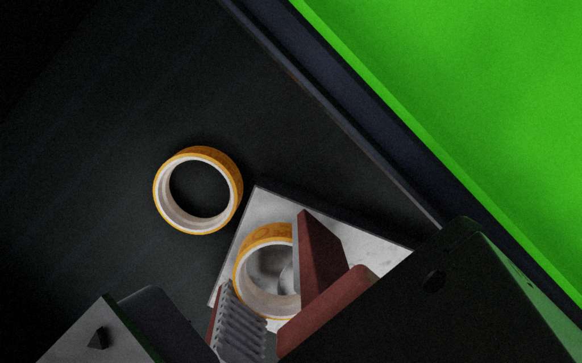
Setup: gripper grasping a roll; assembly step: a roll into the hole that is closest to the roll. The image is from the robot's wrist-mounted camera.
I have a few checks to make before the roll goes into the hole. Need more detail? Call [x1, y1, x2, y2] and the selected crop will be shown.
[100, 83, 380, 363]
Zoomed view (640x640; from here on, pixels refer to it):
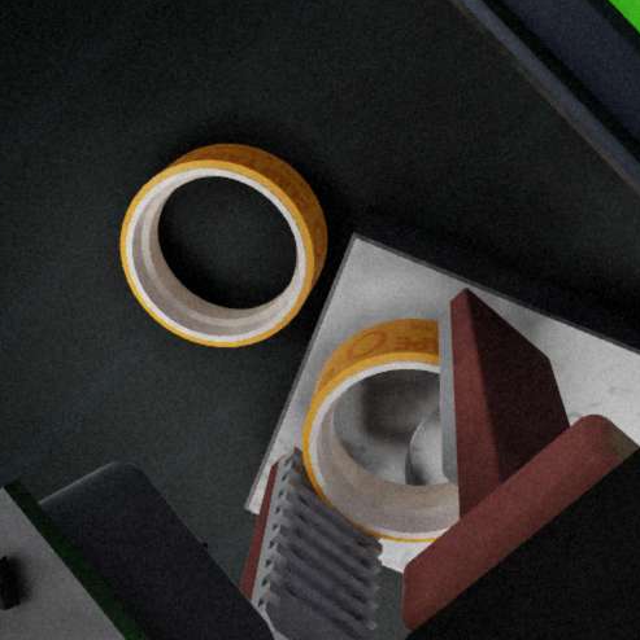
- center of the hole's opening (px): (505, 476)
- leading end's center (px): (416, 409)
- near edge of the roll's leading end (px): (430, 317)
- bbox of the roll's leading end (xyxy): [314, 316, 519, 497]
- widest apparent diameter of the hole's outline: 204 px
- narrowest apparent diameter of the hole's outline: 179 px
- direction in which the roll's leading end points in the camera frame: [0.05, -0.35, 0.94]
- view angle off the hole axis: 30.1°
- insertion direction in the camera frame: [0.10, -0.30, 0.95]
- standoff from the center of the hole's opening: 6.1 mm
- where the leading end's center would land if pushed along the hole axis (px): (420, 393)
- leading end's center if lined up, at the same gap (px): (504, 495)
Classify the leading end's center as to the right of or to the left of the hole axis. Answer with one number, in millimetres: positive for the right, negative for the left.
-16.9
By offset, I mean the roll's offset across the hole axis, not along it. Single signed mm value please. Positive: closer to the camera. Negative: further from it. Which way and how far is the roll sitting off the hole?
13.0
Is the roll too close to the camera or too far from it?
Too close
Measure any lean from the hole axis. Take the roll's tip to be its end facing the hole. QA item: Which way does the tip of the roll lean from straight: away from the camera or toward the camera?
The tip leans 2.4° toward the camera.
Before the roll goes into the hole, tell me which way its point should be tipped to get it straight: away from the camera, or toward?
Away
